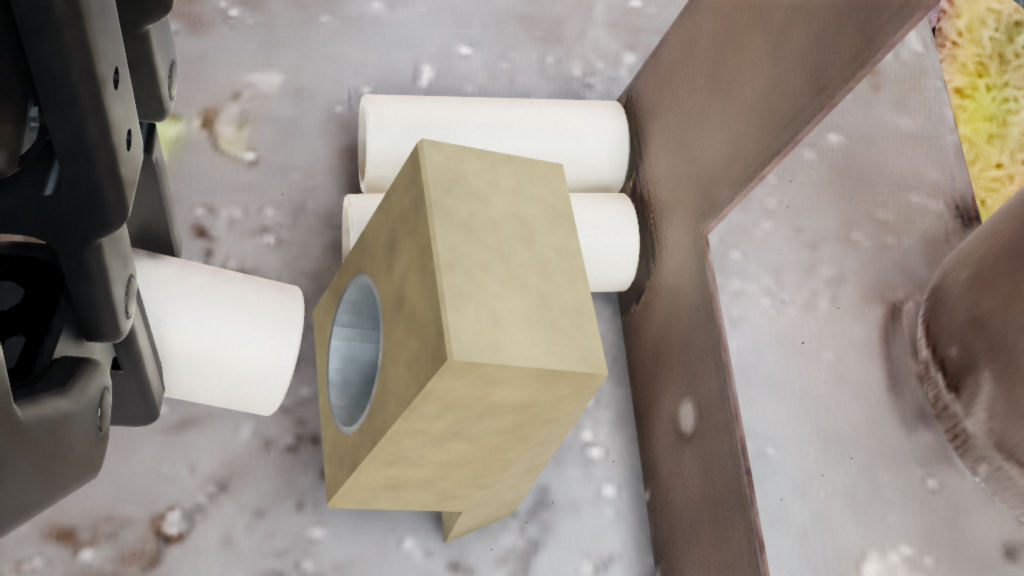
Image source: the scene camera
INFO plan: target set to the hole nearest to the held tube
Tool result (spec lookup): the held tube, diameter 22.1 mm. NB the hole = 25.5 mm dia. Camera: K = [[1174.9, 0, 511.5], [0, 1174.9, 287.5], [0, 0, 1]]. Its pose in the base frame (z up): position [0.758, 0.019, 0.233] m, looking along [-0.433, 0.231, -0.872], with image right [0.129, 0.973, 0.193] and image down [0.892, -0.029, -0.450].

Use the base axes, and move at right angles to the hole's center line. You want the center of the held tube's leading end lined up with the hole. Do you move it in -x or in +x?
-x

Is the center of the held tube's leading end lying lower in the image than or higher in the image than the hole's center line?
Lower

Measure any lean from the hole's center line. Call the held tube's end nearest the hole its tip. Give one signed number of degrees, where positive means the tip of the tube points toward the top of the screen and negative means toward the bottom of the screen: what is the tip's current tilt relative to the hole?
-6.8

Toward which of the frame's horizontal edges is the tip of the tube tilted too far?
Toward the bottom edge

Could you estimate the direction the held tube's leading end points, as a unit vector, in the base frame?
[0.15, 0.95, -0.26]

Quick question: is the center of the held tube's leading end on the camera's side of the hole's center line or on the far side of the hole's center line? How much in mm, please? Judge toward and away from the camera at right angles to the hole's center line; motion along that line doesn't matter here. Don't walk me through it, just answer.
Camera's side, 0.5 mm

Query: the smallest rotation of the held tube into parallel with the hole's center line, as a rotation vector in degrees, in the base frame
[0, 2, 7]

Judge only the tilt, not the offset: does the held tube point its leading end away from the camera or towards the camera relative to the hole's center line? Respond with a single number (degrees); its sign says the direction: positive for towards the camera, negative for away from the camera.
3.7

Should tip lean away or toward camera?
away

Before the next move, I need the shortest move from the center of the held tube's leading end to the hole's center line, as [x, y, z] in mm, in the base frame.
[-0.9, 0.0, -0.1]

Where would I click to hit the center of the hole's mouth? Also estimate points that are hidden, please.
(353, 352)

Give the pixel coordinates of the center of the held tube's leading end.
(284, 351)

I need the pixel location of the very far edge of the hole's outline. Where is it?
(329, 350)

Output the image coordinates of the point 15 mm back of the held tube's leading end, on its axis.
(194, 332)

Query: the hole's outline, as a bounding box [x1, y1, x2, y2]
[328, 279, 380, 426]

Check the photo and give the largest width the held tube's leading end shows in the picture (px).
132 px

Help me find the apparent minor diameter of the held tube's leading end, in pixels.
28 px

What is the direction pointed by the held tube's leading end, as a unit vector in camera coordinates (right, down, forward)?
[0.90, 0.23, 0.38]

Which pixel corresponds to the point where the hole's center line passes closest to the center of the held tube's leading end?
(283, 346)

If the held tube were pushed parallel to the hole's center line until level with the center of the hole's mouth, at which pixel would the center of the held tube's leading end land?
(353, 357)

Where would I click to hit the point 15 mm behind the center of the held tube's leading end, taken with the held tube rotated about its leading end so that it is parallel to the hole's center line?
(193, 342)
